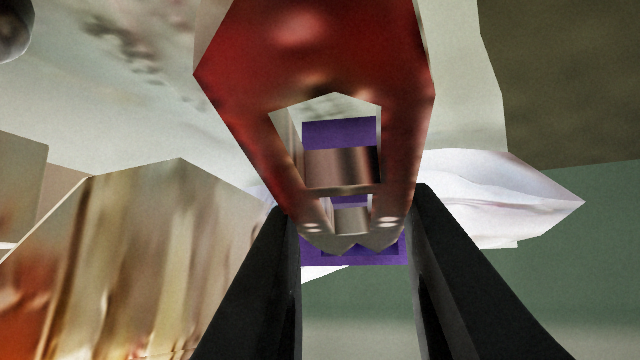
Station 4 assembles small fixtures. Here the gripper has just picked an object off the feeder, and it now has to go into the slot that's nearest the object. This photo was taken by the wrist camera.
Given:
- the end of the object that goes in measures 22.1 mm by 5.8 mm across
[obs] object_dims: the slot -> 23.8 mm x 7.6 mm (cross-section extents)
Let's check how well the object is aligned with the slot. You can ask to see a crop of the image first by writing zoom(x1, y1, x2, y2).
zoom(240, 110, 490, 360)
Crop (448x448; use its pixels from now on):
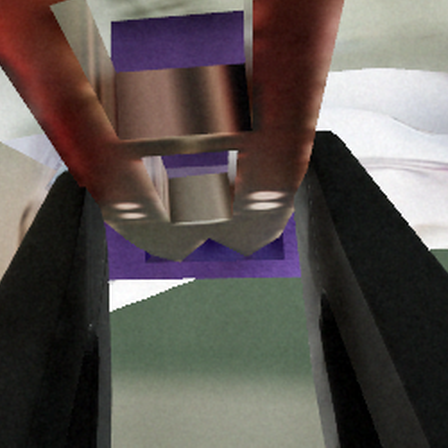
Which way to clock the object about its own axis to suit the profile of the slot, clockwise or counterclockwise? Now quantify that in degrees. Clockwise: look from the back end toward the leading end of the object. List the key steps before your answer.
Across its leading end, its midline runs from (175, 245) to (246, 239)
Matched to the slot, that would run from (175, 243) to (246, 241)
So it's rolled about 3° counterclockwise
Answer: 3° clockwise
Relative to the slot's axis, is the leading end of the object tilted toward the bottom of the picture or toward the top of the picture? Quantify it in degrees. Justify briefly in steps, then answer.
Leading end at (210, 242)
50 mm back along its center line: (194, 159)
If it were straight, that would be at (164, 351)
The difference has a component of 184.1 px toward the top of the picture
At about 9.85 px/mm, that's 184.1 / 9.85 = 18.7 mm
Its back end leans asin(18.7 / 50) = 22° that way, so its leading end points toward the bottom of the picture
Answer: 22° down
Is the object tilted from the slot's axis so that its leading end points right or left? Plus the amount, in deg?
3° left
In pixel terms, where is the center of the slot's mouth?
(212, 239)
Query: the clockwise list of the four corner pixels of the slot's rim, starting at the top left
(142, 220), (282, 215), (284, 259), (145, 262)
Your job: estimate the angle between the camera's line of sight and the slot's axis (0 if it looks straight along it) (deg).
13
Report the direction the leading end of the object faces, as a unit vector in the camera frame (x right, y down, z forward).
[0.12, 0.32, 0.94]
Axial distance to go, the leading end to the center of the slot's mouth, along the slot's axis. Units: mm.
Hard to tell when looking along the axis: probably 0 to 12 mm. A side view would settle it.
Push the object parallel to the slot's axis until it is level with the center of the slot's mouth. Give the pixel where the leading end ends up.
(212, 238)
